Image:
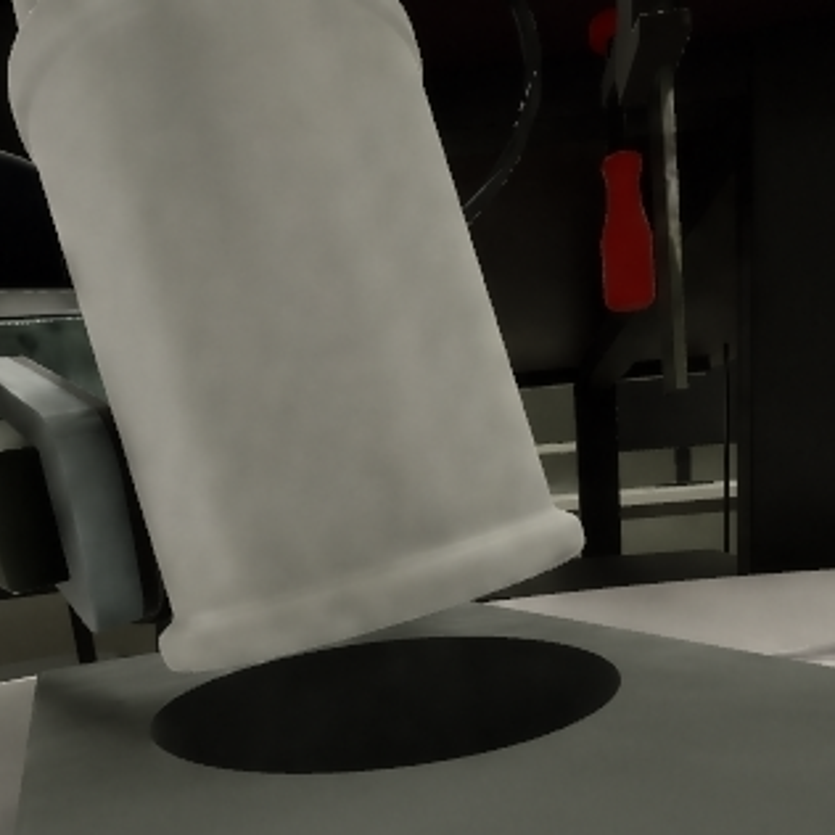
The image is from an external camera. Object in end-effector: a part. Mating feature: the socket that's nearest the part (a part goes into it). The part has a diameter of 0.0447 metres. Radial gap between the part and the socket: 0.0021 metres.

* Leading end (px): x=384, y=606
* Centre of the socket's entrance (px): x=392, y=683
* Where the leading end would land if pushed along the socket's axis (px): x=391, y=682
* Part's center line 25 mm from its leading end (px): x=313, y=370
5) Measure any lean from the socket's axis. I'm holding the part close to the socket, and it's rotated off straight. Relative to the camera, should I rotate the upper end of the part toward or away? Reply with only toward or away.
toward
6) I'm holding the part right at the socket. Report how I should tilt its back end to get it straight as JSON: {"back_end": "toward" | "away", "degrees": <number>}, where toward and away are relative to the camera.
{"back_end": "toward", "degrees": 3}
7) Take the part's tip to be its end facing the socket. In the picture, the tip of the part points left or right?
right
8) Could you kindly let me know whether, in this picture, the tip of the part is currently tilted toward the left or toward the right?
The tip is tilted toward the right.
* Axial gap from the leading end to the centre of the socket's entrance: 8.6 mm
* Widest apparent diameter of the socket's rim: 473 px
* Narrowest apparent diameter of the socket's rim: 127 px
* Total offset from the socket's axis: 0.5 mm
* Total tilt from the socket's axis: 11 degrees
